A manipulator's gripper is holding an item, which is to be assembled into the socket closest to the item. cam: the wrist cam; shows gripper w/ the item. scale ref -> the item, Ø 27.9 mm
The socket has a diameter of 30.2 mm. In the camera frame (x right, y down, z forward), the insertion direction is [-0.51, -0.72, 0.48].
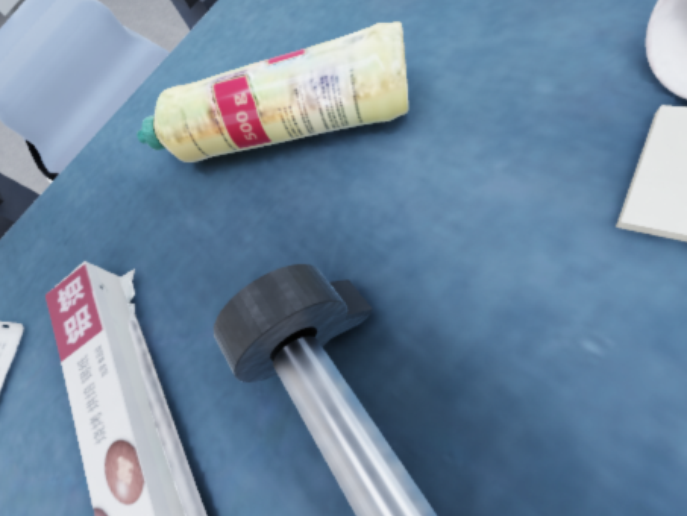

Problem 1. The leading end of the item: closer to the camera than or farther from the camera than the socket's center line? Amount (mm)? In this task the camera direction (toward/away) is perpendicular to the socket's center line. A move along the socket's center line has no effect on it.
Unclear from this view: probably between 5.0 mm closer and 6.0 mm farther. I'd look again from closer, or from another side.
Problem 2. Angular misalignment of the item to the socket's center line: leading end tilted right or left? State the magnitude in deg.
right, 0.5°
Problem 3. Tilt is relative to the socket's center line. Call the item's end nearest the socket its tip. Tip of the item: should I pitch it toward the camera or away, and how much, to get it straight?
Toward, 8.4°
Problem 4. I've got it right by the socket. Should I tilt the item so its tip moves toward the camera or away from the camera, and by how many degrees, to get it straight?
Tip toward the camera, 8.4°
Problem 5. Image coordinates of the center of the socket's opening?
(294, 344)
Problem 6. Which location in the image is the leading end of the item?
(295, 353)
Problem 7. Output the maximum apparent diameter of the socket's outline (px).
55 px
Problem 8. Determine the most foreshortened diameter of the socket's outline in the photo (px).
19 px
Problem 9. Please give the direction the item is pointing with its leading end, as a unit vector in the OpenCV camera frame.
[-0.47, -0.65, 0.60]
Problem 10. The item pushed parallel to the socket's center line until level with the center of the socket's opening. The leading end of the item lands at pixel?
(292, 347)
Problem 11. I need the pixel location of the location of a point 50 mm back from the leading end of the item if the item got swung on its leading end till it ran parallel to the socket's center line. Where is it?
(348, 437)
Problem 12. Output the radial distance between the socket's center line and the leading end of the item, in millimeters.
3.2 mm
